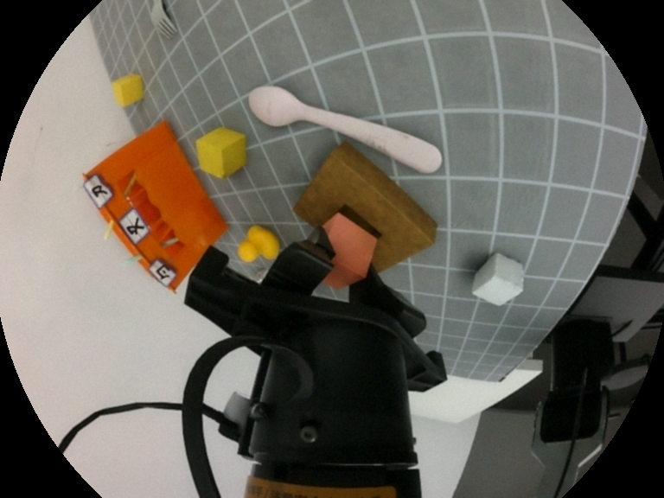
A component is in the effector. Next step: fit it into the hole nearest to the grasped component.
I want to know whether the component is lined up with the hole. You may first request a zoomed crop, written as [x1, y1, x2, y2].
[280, 150, 430, 300]
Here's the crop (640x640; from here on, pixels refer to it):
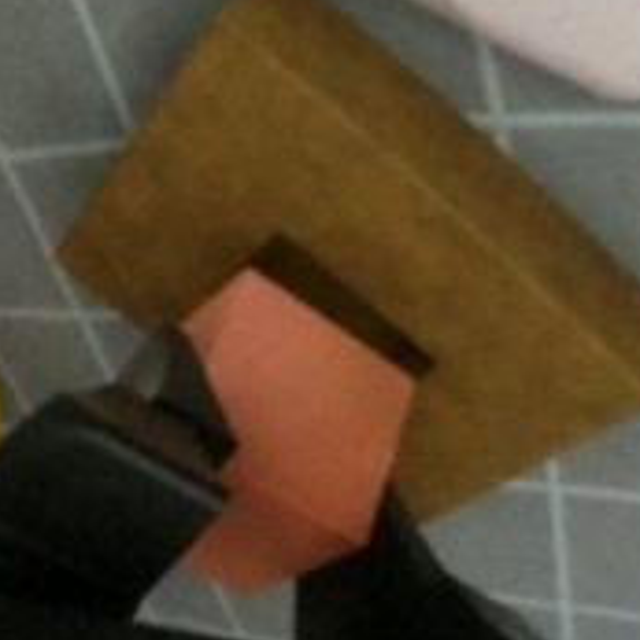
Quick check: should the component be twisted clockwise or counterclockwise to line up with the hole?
counterclockwise
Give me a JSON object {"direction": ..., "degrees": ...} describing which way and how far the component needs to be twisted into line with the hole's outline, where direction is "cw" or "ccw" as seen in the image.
{"direction": "ccw", "degrees": 2.8}
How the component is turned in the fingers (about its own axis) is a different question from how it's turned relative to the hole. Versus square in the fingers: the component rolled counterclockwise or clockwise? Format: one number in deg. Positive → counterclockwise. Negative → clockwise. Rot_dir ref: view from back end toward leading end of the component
-1.1
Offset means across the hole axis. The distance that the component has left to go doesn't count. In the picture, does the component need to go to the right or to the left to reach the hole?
It needs to go to the right.
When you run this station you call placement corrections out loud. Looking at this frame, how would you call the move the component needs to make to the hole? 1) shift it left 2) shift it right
2
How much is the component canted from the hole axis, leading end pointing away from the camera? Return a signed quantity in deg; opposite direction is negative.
-3.5
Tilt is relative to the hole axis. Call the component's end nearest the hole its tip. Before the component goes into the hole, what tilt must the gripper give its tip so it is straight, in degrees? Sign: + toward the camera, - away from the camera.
-3.5°
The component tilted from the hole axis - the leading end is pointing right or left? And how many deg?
left, 9.5 degrees
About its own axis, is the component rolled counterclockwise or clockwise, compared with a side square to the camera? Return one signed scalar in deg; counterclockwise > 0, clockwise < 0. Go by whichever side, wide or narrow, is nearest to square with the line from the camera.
-22.9
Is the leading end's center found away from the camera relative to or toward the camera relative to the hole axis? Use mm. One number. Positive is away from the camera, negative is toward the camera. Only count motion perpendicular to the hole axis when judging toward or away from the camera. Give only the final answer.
-5.6
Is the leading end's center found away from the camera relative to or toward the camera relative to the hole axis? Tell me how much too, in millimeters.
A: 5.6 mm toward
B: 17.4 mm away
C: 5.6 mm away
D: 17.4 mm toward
A
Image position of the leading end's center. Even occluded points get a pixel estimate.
x=277, y=365
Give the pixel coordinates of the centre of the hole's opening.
x=304, y=345
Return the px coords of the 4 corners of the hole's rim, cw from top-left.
x=277, y=228, x=441, y=365, x=327, y=443, x=182, y=327
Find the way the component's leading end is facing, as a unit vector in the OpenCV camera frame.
[0.29, -0.79, 0.54]
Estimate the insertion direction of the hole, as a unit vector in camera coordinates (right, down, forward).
[0.42, -0.69, 0.59]
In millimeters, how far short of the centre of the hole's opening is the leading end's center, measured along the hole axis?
12.7 mm
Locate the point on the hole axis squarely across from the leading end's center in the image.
x=279, y=389
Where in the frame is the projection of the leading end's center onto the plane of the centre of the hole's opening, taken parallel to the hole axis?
x=303, y=320
